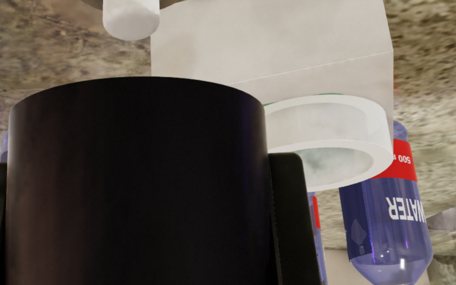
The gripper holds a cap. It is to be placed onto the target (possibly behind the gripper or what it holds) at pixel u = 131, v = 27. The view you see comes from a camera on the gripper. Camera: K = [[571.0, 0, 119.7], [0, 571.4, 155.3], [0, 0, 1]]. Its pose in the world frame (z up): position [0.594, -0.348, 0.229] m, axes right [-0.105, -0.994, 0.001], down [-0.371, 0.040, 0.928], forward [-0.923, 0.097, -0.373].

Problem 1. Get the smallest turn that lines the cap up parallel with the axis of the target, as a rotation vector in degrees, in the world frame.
[0, 9, 0]
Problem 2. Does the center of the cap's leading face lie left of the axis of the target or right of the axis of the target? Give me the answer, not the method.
right
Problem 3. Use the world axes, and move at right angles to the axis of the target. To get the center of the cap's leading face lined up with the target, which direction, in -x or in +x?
+x
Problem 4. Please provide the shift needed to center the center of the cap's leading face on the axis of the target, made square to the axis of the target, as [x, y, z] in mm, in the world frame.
[5.3, 0.4, 0.0]
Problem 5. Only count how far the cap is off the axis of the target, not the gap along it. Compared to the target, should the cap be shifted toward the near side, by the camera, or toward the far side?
Toward the near side, 5.3 mm.
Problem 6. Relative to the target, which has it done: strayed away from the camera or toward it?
away
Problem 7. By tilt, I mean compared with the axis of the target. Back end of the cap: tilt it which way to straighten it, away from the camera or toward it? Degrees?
Toward the camera, 9°
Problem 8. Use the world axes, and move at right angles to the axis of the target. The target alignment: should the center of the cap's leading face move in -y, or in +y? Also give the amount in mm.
+y, 0.4 mm
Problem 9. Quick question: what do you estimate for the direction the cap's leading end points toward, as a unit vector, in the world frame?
[0.15, 0.00, -0.99]
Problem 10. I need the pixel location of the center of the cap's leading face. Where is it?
(136, 120)
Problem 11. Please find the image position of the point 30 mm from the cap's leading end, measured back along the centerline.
(139, 269)
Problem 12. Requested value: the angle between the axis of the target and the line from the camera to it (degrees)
55°
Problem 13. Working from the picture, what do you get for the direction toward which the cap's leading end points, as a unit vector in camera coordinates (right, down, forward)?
[-0.01, -0.97, 0.23]
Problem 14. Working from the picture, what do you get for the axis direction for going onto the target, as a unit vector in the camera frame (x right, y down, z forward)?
[0.00, -0.93, 0.37]
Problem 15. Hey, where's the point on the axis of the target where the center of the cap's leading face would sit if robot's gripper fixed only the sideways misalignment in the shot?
(132, 109)
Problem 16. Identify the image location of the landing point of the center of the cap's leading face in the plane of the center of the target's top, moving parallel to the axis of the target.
(135, 41)
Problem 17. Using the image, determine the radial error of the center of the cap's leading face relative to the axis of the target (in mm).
5.3 mm
